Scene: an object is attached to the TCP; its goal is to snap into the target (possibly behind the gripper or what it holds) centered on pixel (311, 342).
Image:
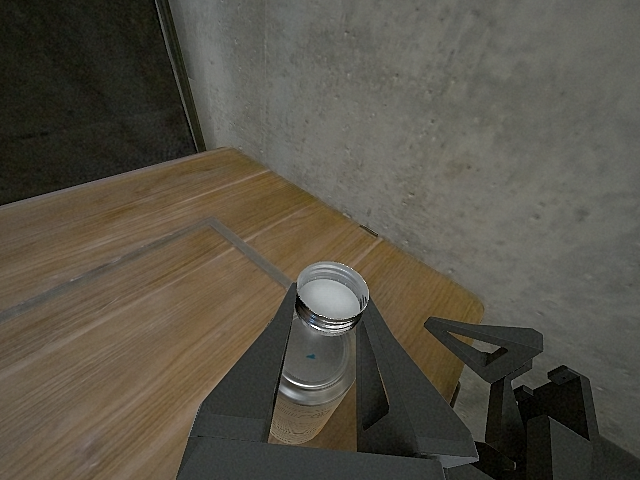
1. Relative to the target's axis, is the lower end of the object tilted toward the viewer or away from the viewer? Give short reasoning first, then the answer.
Lower end at [327, 306]
10 mm back along its center line: [330, 295]
If it were straight, that would be at [330, 296]
The difference has a component of 1.2 px away from the viewer
At about 1.54 px/mm, that's 1.2 / 1.54 = 0.8 mm
Its rear end leans asin(0.8 / 10) = 5° that way, so its lower end points toward the viewer
=> Toward
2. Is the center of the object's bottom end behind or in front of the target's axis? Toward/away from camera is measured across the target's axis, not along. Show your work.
Lower end at [327, 306], target at [311, 342]
Gap along the axis ≈ 31.4 mm
Pushed straight in, it lands at [319, 332]
Its miss has a component of 11.6 px away from the viewer
Scale that way ≈ 1.5 px/mm
Offset = 11.6 / 1.5 = 7.7 mm
=> Behind
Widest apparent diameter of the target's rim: 72 px
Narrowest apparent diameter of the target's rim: 69 px
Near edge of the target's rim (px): [301, 379]
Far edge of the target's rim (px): [320, 312]
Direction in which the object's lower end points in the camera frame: [-0.16, 0.77, 0.62]
